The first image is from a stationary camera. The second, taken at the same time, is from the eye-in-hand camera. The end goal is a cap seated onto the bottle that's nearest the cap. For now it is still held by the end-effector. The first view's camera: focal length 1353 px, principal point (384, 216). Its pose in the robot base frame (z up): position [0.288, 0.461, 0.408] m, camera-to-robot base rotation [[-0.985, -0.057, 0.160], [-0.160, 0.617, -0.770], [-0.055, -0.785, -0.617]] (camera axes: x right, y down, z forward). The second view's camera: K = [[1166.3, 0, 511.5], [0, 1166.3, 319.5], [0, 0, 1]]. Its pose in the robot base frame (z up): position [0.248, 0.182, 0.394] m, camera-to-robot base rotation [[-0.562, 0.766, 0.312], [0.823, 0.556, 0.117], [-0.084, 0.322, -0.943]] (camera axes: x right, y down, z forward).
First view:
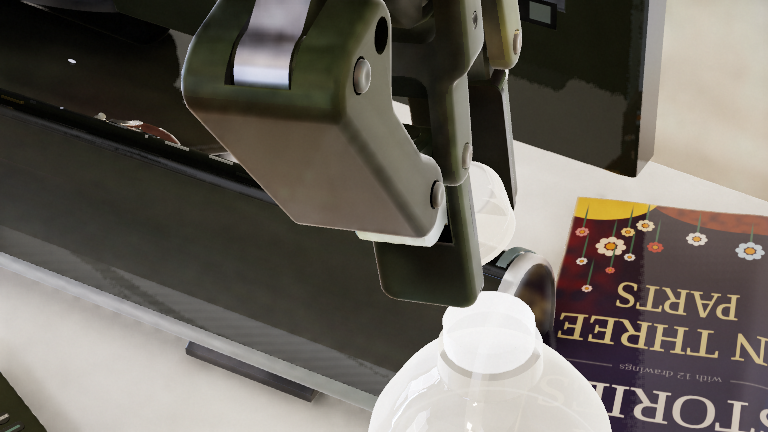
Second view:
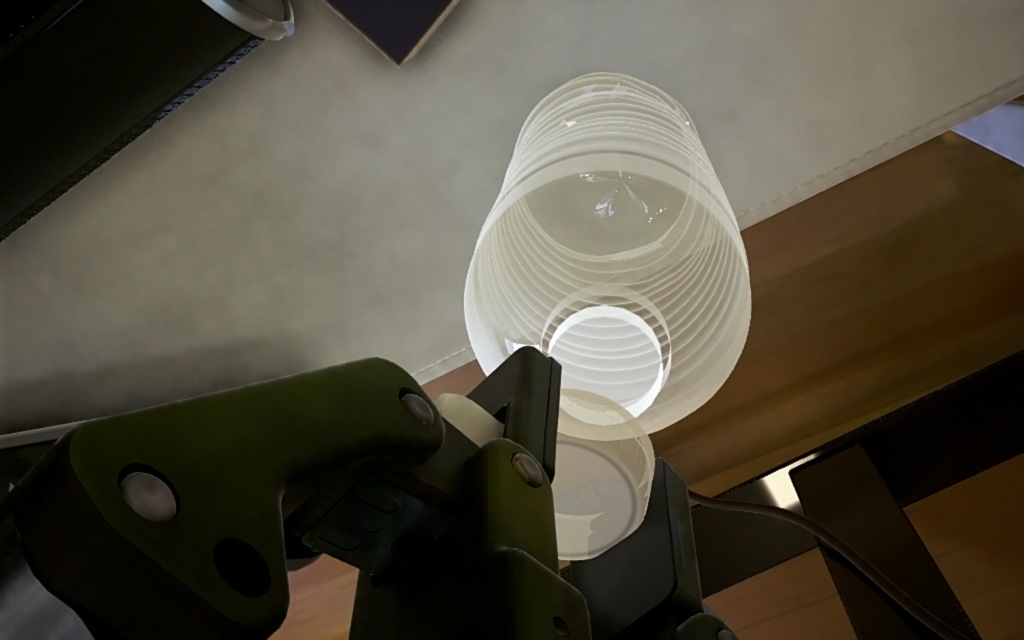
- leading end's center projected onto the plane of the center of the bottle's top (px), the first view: (457, 316)
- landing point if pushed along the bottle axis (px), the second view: (576, 399)
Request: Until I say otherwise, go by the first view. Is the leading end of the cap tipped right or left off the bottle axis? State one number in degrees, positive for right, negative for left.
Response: 13
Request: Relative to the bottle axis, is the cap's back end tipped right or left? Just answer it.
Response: left
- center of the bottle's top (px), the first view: (488, 321)
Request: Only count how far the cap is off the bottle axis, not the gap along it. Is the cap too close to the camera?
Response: No.
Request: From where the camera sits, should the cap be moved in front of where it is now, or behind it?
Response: in front
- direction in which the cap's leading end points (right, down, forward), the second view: [0.17, -0.51, 0.85]
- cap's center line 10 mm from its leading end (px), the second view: (563, 494)
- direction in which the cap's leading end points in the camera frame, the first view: [0.28, 0.75, 0.60]
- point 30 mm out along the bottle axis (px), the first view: (487, 221)
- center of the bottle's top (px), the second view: (604, 371)
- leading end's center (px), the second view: (571, 456)
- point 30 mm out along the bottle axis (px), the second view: (602, 439)
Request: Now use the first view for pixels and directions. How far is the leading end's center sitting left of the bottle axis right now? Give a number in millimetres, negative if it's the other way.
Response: 7.3
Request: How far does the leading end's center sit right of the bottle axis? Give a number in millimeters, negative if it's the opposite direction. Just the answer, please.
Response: -7.3
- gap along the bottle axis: 25.0 mm
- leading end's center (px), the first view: (455, 234)
